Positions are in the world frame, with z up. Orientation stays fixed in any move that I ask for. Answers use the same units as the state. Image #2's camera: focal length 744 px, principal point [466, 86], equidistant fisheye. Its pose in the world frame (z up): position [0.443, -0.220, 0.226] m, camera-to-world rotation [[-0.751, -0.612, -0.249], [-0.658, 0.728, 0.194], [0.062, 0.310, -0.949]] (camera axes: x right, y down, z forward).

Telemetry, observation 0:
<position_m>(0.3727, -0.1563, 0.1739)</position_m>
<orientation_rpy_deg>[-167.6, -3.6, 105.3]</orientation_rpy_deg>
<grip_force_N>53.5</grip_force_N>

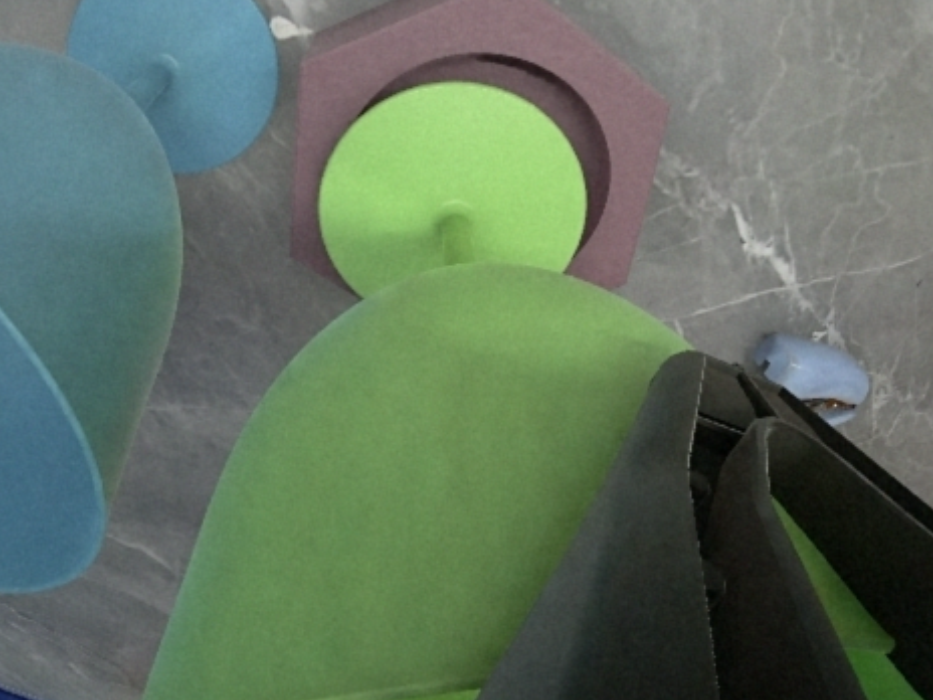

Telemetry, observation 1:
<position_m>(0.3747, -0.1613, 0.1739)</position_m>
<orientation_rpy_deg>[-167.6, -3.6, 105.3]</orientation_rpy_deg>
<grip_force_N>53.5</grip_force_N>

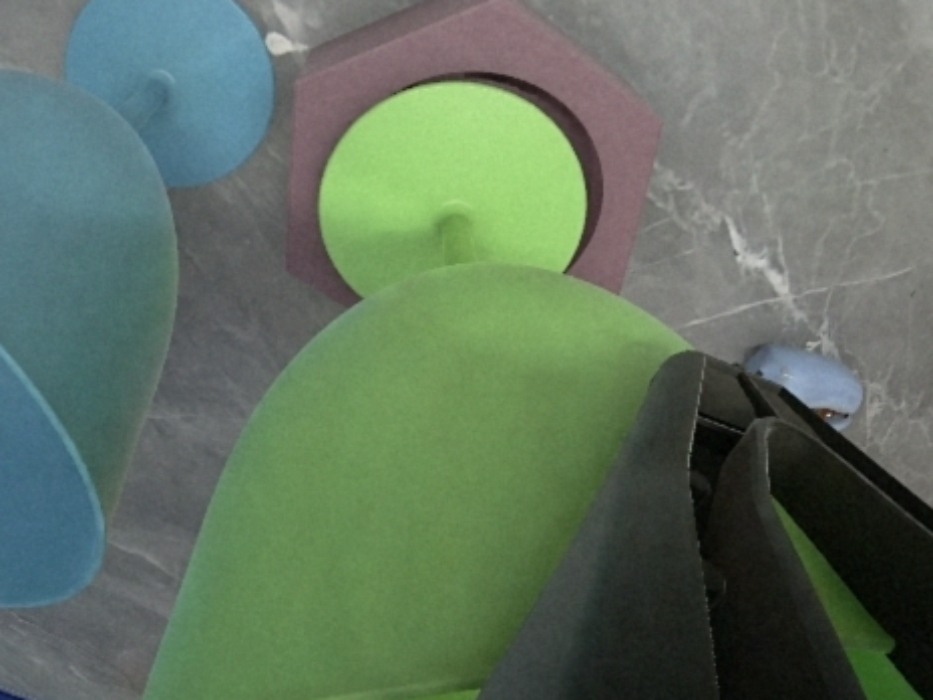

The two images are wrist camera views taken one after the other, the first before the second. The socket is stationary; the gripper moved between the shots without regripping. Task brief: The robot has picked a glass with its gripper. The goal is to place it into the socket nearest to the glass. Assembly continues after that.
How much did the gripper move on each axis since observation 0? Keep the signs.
(0.0020, -0.0050, 0.0000)
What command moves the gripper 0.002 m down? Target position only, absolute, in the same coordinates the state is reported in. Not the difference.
(0.3747, -0.1613, 0.1719)
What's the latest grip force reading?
53.5 N
